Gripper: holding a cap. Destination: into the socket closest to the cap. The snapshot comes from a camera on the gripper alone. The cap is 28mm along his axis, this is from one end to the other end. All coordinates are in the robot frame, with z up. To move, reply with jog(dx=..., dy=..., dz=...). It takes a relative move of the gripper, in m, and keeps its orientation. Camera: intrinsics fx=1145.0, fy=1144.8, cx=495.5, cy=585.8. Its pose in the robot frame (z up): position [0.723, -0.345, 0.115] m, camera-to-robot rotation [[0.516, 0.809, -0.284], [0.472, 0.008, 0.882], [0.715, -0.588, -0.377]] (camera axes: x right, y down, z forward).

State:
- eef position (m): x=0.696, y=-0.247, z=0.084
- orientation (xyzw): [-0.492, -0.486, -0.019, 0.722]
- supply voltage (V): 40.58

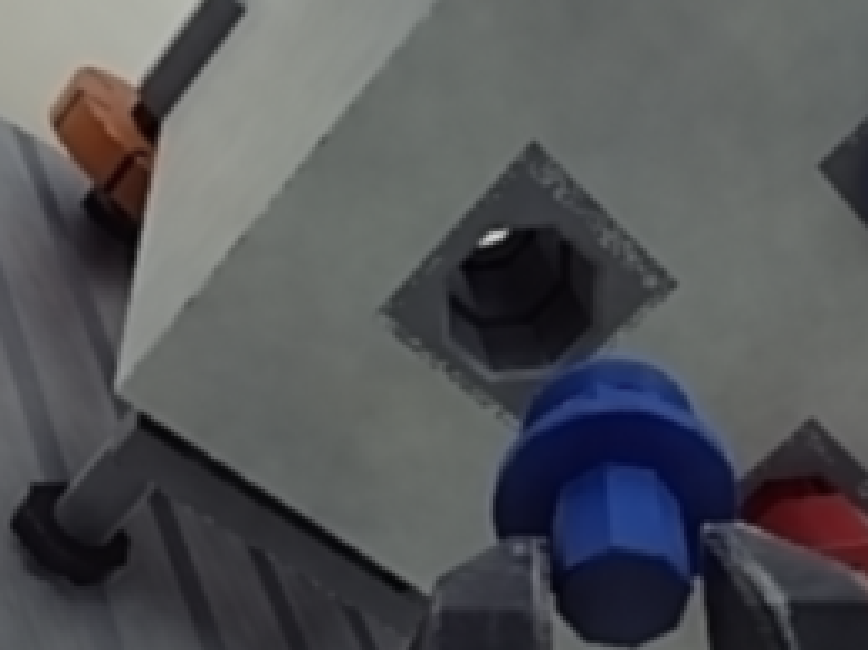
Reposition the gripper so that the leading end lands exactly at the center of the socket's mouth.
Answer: jog(dx=-0.026, dy=0.018, dz=-0.004)

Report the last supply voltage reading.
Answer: 40.58 V
